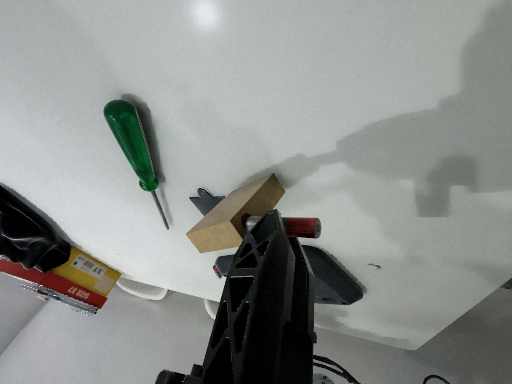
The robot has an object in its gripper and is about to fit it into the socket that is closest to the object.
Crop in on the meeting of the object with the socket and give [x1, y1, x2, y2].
[220, 160, 320, 260]
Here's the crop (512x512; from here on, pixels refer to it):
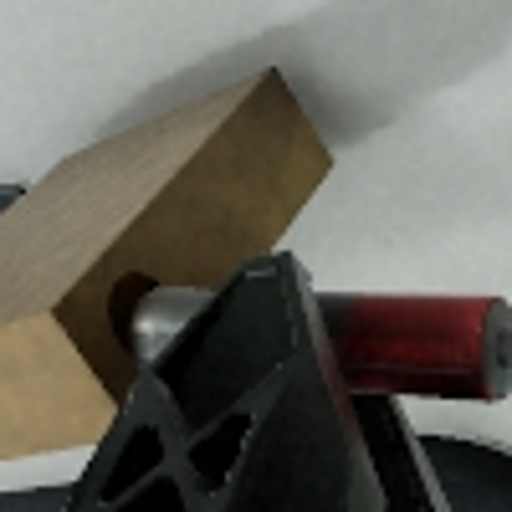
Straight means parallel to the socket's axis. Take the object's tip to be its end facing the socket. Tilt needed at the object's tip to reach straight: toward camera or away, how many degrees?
Away, 4°
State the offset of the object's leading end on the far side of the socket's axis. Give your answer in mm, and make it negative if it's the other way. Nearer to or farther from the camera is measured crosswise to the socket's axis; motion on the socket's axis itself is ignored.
-3
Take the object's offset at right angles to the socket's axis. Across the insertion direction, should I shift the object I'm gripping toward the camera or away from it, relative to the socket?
I should shift it away from the camera.
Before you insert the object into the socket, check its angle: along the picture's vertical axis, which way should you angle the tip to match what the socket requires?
Down
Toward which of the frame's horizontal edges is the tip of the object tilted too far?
Toward the top edge
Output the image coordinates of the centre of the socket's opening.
x=141, y=314
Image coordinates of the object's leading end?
x=152, y=332
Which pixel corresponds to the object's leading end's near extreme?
x=124, y=341
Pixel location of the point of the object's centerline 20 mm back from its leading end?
x=295, y=339
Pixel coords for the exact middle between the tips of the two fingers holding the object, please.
x=305, y=305
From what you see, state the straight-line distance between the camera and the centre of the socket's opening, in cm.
14.1 cm
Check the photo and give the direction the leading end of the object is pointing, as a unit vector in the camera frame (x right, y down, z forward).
[-0.79, 0.06, 0.61]
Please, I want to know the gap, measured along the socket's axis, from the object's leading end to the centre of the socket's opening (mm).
4
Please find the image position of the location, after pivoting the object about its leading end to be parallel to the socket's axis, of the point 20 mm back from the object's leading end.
x=281, y=299
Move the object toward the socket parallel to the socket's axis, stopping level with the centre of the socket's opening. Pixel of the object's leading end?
x=129, y=338
